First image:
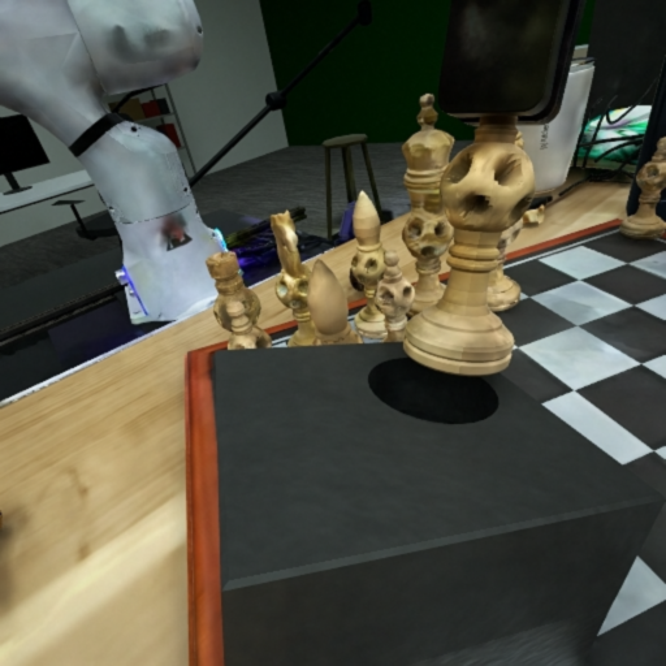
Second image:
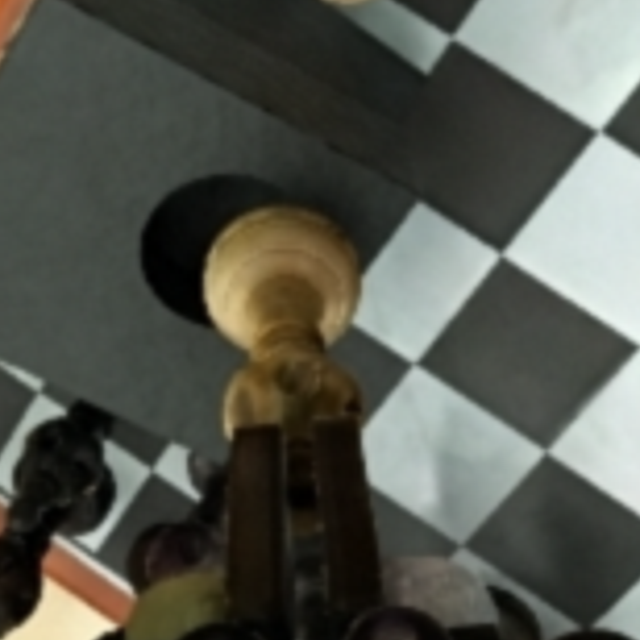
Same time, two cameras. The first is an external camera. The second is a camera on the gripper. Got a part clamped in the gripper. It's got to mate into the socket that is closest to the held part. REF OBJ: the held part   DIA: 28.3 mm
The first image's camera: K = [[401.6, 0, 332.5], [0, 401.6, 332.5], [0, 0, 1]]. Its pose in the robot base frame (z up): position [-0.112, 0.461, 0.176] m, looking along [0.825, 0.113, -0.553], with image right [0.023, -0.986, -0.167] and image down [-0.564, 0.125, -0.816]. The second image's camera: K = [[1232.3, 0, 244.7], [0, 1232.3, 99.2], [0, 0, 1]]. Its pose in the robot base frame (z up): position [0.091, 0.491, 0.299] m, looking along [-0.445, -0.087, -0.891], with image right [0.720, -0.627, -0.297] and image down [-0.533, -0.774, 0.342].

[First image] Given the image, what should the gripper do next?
Swing the part's tail end 2° right, pivoting on its leading end. Shift the part 4 mm left and 9 mm towards the camera. Then guide it straight in.
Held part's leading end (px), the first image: (454,354)
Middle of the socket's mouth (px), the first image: (431,386)
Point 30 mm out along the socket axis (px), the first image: (452,275)
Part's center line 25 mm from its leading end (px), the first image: (469,264)
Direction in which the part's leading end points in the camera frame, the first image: [-0.04, 0.93, 0.36]
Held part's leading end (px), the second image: (281,272)
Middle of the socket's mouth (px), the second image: (228,253)
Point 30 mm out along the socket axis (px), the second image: (228,344)
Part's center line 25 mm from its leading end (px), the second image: (286,345)
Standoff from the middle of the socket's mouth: 7 mm
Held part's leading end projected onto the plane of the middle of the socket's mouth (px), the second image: (280,254)
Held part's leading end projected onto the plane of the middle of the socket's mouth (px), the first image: (449,374)
